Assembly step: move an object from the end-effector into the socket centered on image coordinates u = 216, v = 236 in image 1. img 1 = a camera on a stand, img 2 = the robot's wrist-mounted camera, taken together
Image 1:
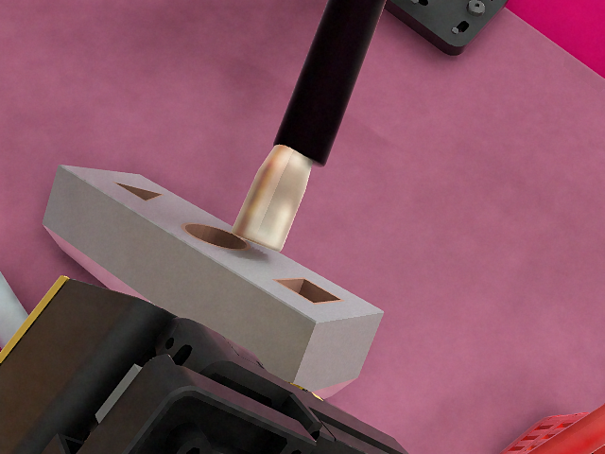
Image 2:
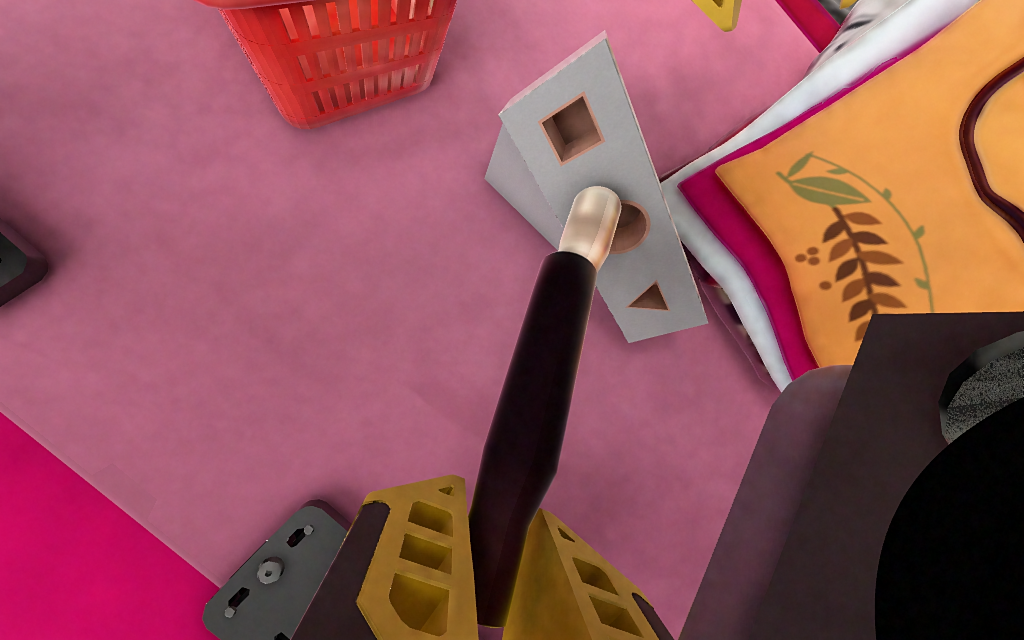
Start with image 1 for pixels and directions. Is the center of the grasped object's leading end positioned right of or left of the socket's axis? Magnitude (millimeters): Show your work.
Leading end at (255, 243), socket at (216, 236)
Gap along the axis ≈ 4.9 mm
Pushed straight in, it lands at (251, 254)
Its miss has a component of 39.0 px right
Scale that way ≈ 2.3 px/mm
Offset = 39.0 / 2.3 = 17.0 mm
Answer: 17.0 mm right

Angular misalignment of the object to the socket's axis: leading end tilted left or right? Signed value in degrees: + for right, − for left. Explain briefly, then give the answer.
Leading end at (255, 243)
50 mm back along its center line: (296, 135)
If it were straight, that would be at (293, 133)
The difference has a component of 4.5 px right
At about 2.36 px/mm, that's 4.5 / 2.36 = 1.9 mm
Its back end leans asin(1.9 / 50) = 2° that way, so its leading end points left
Answer: -2

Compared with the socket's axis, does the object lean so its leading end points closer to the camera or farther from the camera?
Closer

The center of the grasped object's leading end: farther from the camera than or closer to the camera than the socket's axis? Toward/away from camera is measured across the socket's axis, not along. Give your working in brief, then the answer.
Image 1: leading end at (255, 243), socket at (216, 236)
Image 2: leading end at (597, 205), socket at (617, 228)
Let g be the gap along the axis, d the offset away from image 1's camera, and s the offset to the right in image 1
s ≈ 17.0 mm
In image 1 it looks 2.1 mm out along the axis: 0.97 g + 0.25 d - 0.01 s = 2.1
In image 2 it looks -12.8 mm out along the axis: 0.49 g + 0.72 d - 0.48 s = -12.8
Solving: g = 4.9 mm, d = -9.7 mm
Answer: Closer
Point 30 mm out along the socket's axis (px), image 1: (237, 172)
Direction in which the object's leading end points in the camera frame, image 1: [-0.36, 0.93, -0.05]
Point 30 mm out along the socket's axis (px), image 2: (619, 261)
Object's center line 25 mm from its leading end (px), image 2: (588, 240)
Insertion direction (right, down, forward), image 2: [0.18, -0.69, 0.70]
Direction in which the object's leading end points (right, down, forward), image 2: [0.29, -0.81, 0.51]
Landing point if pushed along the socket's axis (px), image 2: (597, 200)

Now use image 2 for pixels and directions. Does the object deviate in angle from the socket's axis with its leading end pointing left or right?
Right

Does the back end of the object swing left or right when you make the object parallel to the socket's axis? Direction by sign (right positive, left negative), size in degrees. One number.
9
